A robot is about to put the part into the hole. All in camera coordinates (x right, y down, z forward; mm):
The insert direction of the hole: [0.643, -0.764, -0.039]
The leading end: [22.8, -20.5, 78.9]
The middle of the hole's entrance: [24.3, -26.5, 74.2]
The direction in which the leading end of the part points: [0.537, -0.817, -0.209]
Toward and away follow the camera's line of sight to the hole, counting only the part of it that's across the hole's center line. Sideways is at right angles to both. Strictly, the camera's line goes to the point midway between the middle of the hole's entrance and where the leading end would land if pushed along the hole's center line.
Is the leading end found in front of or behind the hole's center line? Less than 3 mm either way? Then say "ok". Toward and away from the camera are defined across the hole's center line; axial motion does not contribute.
Behind
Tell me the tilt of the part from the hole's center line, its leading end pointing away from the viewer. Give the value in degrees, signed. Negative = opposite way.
-10
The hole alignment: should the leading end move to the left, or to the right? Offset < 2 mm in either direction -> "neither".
Left
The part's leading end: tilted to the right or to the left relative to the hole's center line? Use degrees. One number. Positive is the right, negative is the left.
-6
